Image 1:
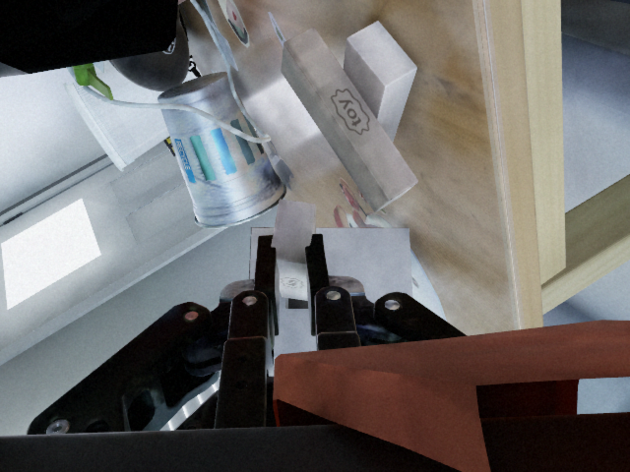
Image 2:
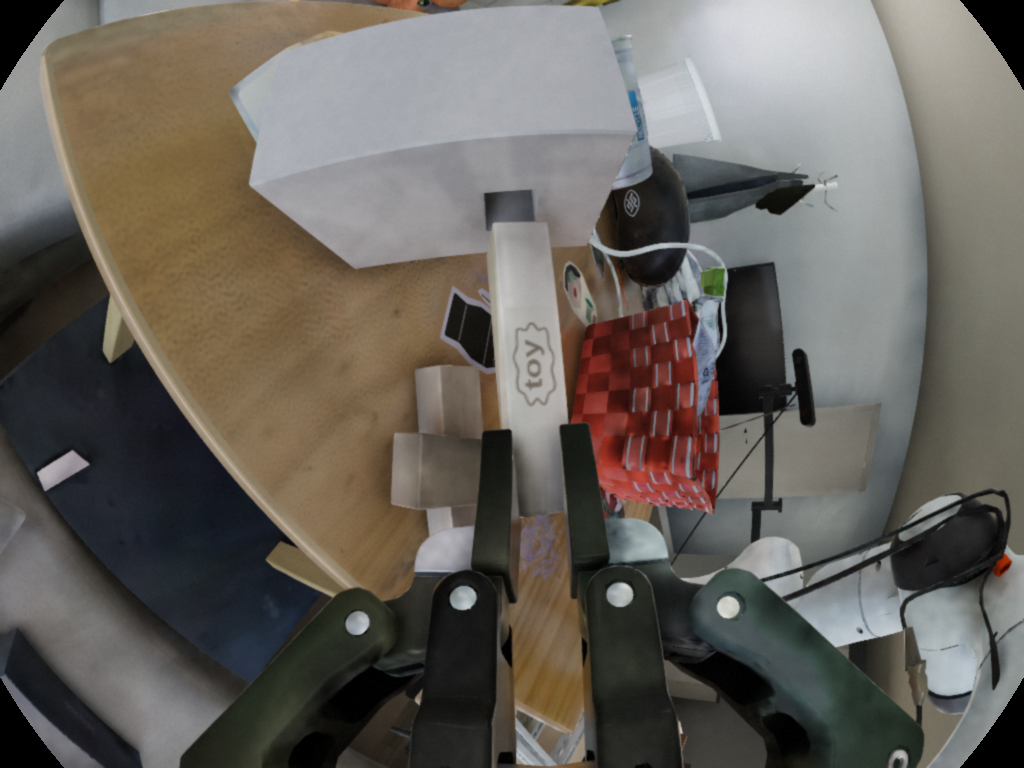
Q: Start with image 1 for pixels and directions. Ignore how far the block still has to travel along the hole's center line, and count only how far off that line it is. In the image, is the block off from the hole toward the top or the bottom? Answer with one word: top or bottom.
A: top
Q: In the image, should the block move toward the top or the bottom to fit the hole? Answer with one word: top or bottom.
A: bottom
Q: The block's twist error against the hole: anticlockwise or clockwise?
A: The twist error is clockwise.
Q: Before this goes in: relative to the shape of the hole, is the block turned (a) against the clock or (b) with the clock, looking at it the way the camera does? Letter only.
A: b
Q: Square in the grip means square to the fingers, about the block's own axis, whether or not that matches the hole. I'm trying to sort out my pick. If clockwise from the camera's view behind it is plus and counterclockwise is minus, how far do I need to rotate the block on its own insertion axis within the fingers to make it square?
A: -11.4°
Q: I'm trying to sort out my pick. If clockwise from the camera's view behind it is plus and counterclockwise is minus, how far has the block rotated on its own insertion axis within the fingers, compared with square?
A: 11.4°
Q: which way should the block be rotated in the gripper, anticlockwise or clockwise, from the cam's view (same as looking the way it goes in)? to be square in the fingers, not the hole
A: anticlockwise
